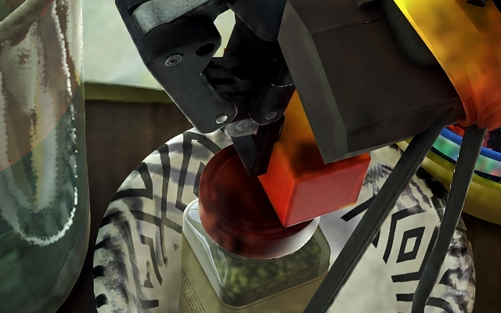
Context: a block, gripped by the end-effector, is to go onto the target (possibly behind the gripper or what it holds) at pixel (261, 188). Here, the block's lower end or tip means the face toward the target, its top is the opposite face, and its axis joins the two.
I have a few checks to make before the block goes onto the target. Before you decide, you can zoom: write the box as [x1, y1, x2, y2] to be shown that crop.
[110, 13, 410, 313]
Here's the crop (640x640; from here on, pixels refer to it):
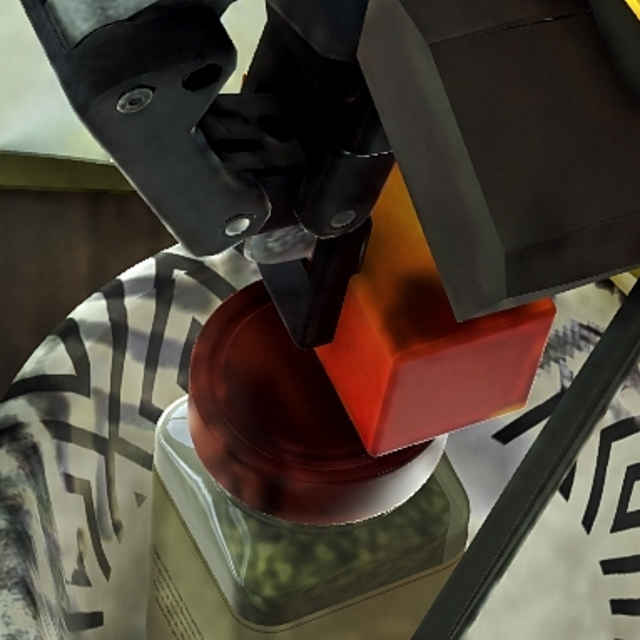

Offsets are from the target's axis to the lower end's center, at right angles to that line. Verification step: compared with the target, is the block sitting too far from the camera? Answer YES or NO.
YES

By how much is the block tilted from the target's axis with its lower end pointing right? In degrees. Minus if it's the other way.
-4

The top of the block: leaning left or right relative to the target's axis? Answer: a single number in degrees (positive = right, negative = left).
4

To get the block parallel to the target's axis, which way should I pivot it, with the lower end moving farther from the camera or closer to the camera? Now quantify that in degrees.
Closer, 1 degree

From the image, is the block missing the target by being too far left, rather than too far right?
No
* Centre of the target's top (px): (322, 373)
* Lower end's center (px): (372, 291)
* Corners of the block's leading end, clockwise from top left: (221, 176), (374, 131), (527, 409), (370, 461)
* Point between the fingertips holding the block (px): (384, 279)
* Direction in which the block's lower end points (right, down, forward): [-0.12, 0.56, 0.82]
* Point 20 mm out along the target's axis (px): (330, 301)
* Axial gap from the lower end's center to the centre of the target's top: 8.2 mm
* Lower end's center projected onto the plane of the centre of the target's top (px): (368, 320)
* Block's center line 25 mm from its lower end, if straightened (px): (384, 199)
